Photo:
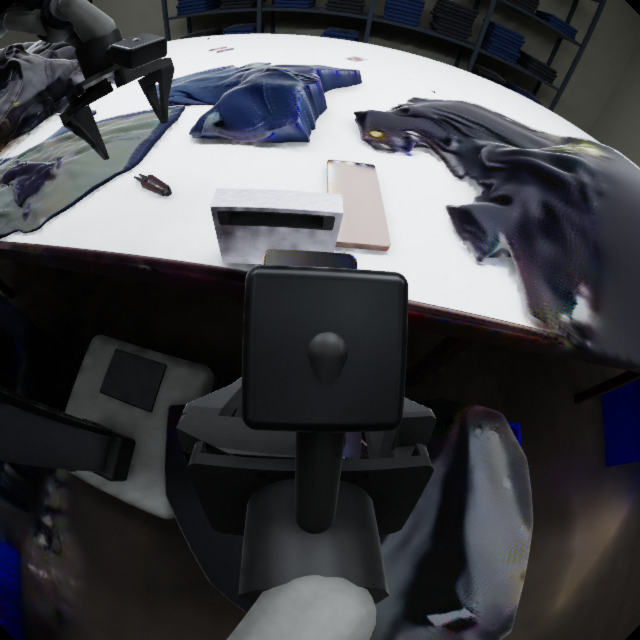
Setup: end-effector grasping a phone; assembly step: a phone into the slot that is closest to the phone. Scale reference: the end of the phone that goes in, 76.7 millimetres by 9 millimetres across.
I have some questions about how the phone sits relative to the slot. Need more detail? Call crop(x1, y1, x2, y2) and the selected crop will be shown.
crop(200, 120, 440, 360)
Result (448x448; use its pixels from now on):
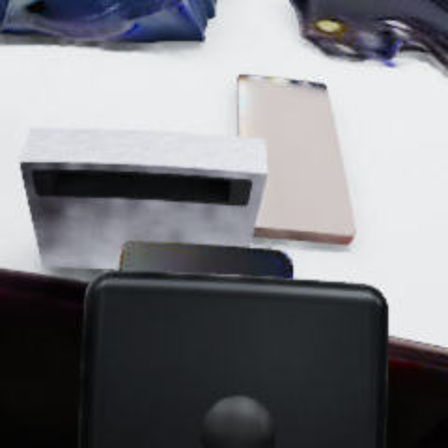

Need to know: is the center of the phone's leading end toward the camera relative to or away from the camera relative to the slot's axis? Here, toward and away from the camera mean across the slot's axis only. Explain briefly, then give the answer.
Leading end at [206, 248], slot at [140, 186]
Gap along the axis ≈ 27.4 mm
Pushed straight in, it lands at [207, 204]
Its miss has a component of 13.9 px away from the camera
Scale that way ≈ 1.5 px/mm
Offset = 13.9 / 1.5 = 9.3 mm
So: away

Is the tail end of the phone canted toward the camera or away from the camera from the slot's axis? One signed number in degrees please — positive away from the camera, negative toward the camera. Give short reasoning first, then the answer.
Leading end at [206, 248]
10 mm back along its center line: [205, 267]
If it were straight, that would be at [206, 266]
The difference has a component of 1.8 px away from the camera
At about 1.41 px/mm, that's 1.8 / 1.41 = 1.3 mm
Its tail end leans asin(1.3 / 10) = 7° that way, so its leading end points toward the camera
So: 7

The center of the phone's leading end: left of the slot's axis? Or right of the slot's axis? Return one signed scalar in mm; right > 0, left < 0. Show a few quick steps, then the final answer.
Leading end at [206, 248], slot at [140, 186]
Gap along the axis ≈ 27.4 mm
Pushed straight in, it lands at [207, 204]
Its miss has a component of 67.9 px right
Scale that way ≈ 2.15 px/mm
Offset = 67.9 / 2.15 = 31.6 mm
So: 31.6

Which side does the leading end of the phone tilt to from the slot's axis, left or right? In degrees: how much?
0 degrees
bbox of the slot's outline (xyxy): [51, 172, 232, 202]
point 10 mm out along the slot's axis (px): [138, 201]
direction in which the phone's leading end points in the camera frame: [0.02, -0.94, 0.34]
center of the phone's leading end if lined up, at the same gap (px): [135, 230]
